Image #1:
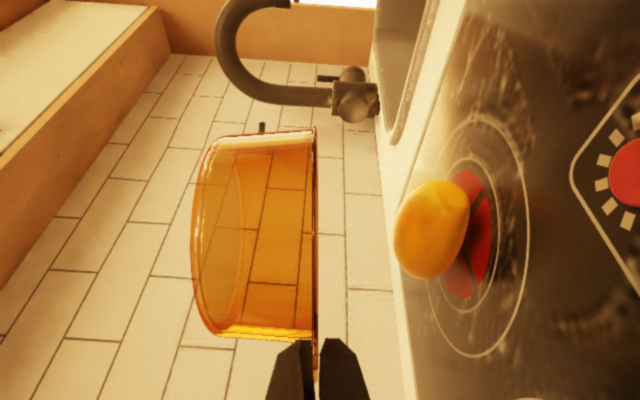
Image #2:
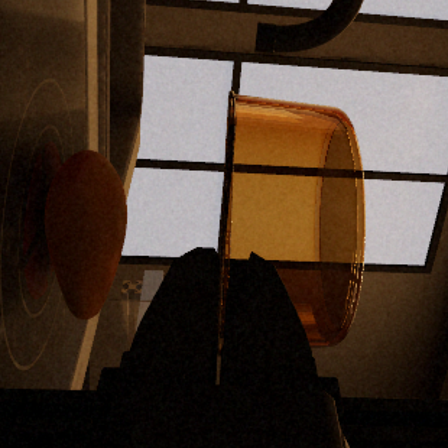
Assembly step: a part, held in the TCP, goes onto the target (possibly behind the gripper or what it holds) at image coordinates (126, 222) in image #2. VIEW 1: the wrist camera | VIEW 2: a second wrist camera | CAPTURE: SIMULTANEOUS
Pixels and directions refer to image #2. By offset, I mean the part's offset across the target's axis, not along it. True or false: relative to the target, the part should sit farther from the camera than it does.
True
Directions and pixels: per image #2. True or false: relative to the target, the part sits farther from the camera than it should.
False
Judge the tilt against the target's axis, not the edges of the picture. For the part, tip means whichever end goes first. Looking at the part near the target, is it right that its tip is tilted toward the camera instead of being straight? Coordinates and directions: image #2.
No
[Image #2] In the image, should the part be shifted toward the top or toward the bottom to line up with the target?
Toward the bottom
